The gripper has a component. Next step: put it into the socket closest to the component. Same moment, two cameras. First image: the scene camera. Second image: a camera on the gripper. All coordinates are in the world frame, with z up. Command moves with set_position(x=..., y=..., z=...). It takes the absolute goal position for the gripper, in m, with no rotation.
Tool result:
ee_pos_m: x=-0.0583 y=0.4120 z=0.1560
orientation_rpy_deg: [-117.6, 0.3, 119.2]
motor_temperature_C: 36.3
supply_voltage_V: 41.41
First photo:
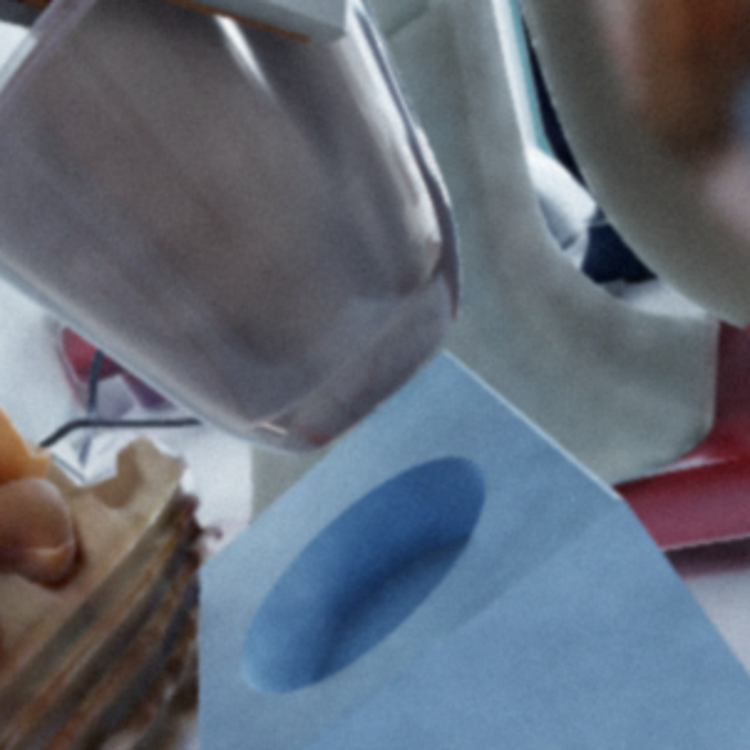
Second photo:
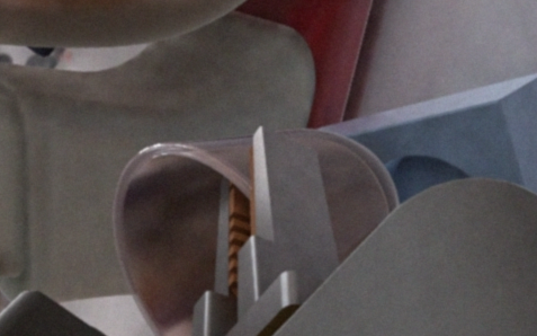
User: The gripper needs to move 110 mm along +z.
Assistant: set_position(x=-0.0583, y=0.4120, z=0.2660)
